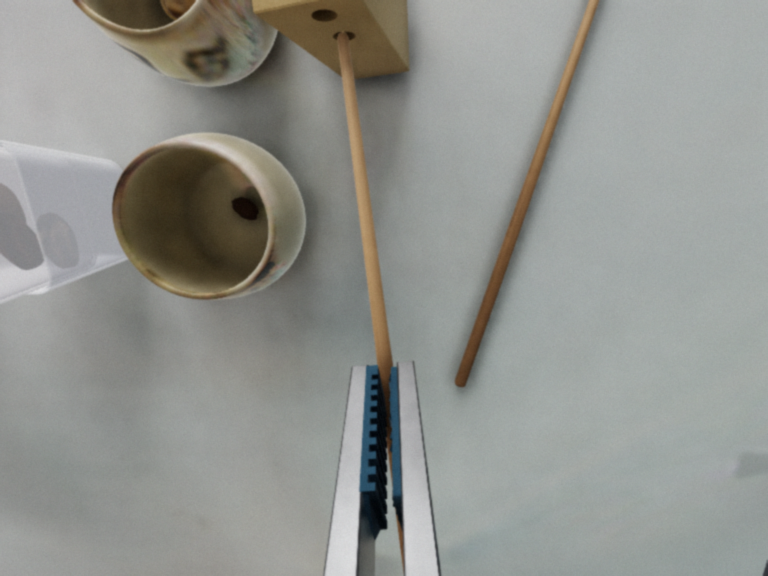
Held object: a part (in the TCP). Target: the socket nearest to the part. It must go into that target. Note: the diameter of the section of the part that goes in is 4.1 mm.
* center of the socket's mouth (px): [324, 15]
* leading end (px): [342, 33]
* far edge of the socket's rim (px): [325, 21]
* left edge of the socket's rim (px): [311, 16]
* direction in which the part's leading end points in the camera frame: [-0.13, -0.99, -0.12]
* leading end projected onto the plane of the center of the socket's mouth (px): [341, 18]

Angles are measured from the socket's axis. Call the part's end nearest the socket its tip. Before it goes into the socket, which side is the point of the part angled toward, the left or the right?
It's angled toward the left.

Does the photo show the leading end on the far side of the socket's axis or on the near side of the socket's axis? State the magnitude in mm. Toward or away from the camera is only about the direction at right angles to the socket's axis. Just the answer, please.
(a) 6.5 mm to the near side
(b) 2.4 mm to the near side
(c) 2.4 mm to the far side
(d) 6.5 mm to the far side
c

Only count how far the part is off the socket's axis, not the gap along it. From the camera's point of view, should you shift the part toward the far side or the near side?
The near side

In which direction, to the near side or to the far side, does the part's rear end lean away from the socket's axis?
near side

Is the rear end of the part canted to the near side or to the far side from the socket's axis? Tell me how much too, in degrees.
near side, 9.8 degrees
